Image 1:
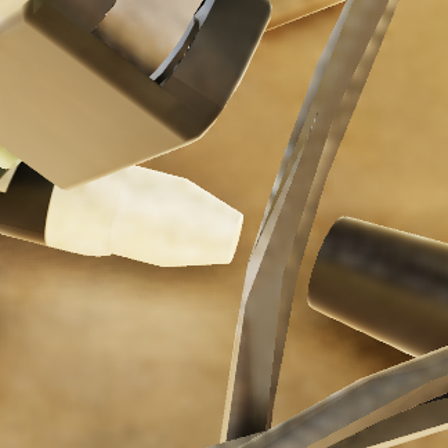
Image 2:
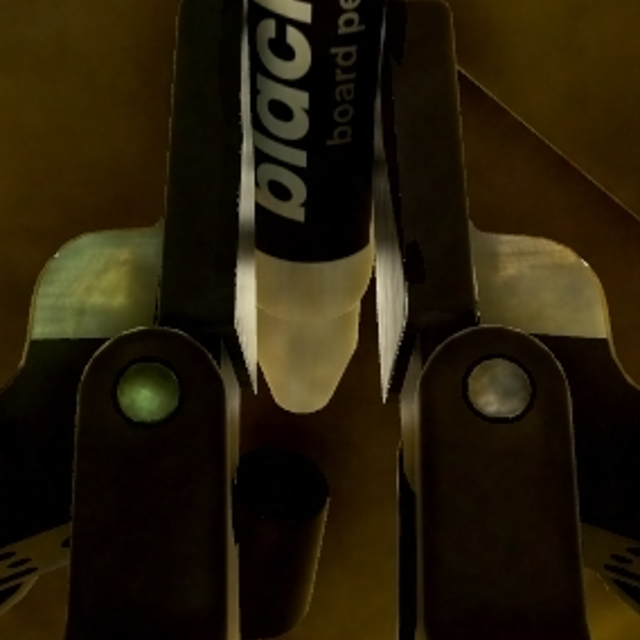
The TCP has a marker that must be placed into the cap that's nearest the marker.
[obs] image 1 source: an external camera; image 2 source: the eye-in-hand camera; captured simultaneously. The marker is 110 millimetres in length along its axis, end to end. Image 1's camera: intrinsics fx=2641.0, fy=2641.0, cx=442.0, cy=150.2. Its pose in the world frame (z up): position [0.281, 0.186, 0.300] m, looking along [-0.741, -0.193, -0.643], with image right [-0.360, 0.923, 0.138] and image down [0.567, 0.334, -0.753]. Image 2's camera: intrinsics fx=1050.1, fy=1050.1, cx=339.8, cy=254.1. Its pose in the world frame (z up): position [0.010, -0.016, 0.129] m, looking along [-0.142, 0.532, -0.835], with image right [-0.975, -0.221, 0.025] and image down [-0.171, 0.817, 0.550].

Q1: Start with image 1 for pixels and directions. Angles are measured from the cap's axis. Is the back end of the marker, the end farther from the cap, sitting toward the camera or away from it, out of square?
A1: Toward the camera
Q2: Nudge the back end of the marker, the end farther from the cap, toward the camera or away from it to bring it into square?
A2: Away from it
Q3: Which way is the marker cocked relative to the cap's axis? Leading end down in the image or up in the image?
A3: Up
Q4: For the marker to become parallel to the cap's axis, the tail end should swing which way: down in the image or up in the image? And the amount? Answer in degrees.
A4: Up, 6°
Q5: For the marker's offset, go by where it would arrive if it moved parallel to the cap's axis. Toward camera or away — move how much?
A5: 2 mm toward the camera.
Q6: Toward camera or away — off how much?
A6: 2 mm away from the camera.
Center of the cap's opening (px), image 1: [328, 262]
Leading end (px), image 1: [235, 238]
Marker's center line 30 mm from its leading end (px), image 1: [53, 191]
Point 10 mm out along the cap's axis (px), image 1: [270, 240]
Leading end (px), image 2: [301, 393]
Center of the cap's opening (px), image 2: [279, 484]
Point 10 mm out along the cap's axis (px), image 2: [292, 434]
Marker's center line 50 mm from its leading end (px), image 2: [313, 64]
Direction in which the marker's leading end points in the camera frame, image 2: [-0.05, 0.82, 0.57]
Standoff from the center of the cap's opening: 16 mm
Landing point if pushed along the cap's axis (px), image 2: [280, 473]
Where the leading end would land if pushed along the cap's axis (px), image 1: [327, 272]
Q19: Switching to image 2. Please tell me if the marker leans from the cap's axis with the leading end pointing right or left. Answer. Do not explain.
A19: Right
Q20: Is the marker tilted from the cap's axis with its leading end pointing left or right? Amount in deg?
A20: Right, 10°
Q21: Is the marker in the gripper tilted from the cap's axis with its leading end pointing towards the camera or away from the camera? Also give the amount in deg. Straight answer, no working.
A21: Away, 4°
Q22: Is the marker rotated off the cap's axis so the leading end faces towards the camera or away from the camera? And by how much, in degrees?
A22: Away, 4°
